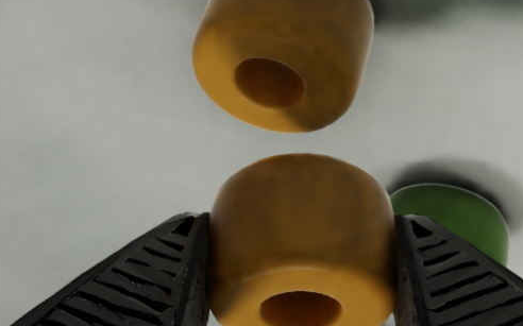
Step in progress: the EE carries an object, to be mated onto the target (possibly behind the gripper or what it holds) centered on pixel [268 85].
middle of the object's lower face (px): [302, 199]
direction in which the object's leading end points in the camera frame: [0.01, -0.77, 0.64]
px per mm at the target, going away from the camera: 3.9
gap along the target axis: 15 mm
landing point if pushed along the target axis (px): [325, 123]
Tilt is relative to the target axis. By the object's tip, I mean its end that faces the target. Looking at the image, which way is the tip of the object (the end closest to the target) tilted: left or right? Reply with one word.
left
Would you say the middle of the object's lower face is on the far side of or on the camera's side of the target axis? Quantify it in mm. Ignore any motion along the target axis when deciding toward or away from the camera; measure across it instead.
far side, 5 mm
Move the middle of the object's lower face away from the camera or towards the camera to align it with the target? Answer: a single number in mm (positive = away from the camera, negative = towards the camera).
-5
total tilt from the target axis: 13 degrees
